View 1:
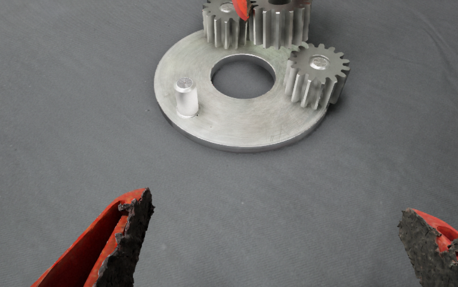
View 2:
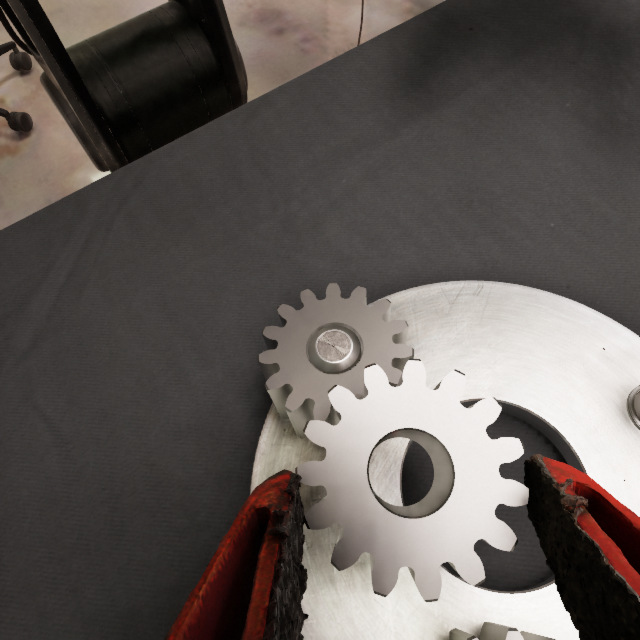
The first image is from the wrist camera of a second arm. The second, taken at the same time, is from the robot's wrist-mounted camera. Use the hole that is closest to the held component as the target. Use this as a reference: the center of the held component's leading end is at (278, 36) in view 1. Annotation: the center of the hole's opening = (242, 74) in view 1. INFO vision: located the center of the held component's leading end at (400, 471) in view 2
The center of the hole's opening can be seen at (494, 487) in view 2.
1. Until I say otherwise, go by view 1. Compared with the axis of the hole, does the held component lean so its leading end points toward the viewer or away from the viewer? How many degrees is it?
11° toward
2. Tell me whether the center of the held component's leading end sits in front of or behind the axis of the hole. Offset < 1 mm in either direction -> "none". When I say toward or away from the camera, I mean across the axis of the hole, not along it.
Behind
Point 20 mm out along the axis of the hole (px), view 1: (244, 53)
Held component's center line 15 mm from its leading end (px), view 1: (279, 15)
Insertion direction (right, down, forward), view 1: [-0.01, 0.59, 0.80]
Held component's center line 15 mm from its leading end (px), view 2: (405, 471)
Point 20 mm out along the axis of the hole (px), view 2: (512, 471)
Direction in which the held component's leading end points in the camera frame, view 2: [0.08, 0.29, 0.95]
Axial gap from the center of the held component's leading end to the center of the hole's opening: 27.2 mm
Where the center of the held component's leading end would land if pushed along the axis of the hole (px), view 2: (395, 492)
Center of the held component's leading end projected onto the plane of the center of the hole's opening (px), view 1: (274, 66)
